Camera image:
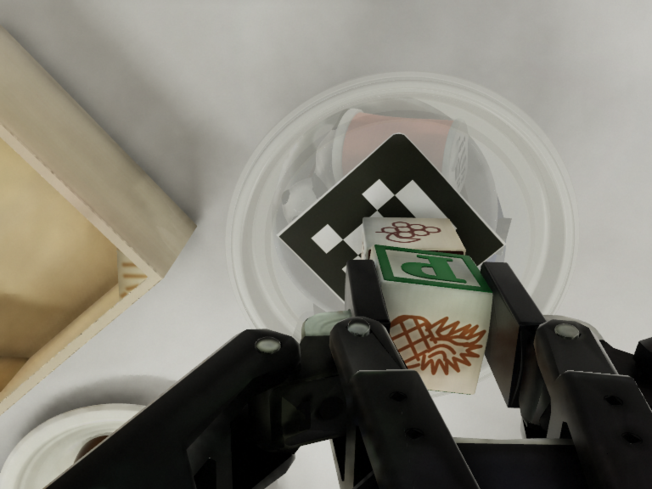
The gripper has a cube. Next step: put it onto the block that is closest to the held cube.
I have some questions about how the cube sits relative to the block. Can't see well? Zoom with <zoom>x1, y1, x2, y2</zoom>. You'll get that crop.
<zoom>290, 190, 510, 410</zoom>
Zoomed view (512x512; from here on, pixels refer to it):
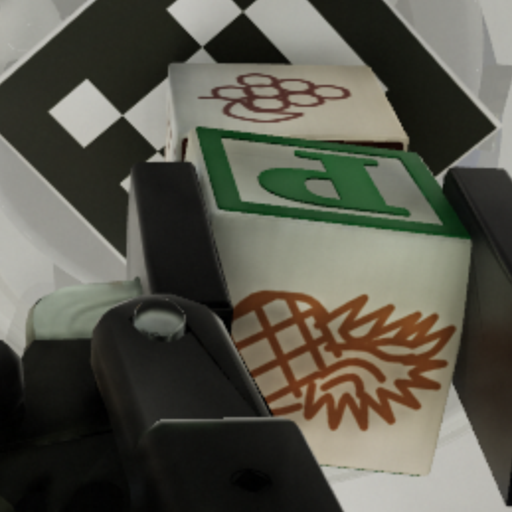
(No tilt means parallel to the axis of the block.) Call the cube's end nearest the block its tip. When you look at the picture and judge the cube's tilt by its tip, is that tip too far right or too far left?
The tip is too far left.
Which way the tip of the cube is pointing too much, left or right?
It points too much to the left.
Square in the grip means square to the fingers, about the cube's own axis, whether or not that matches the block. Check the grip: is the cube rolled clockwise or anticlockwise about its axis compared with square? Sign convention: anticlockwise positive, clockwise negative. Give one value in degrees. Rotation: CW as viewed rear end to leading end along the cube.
-6.0
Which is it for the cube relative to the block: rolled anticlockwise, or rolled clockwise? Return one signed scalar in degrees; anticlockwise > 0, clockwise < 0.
-6.7
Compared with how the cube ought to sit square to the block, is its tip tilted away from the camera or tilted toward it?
Away from the camera
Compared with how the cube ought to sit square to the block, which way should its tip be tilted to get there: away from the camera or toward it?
Toward it
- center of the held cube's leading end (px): (285, 245)
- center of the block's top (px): (286, 241)
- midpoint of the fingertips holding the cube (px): (311, 238)
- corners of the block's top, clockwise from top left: (176, 132), (411, 136), (390, 344), (168, 339)
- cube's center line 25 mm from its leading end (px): (318, 331)
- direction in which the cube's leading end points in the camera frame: [-0.01, -0.31, 0.95]
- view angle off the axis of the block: 26.3°
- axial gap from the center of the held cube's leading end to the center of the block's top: 2.3 mm
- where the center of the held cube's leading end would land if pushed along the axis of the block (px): (283, 237)
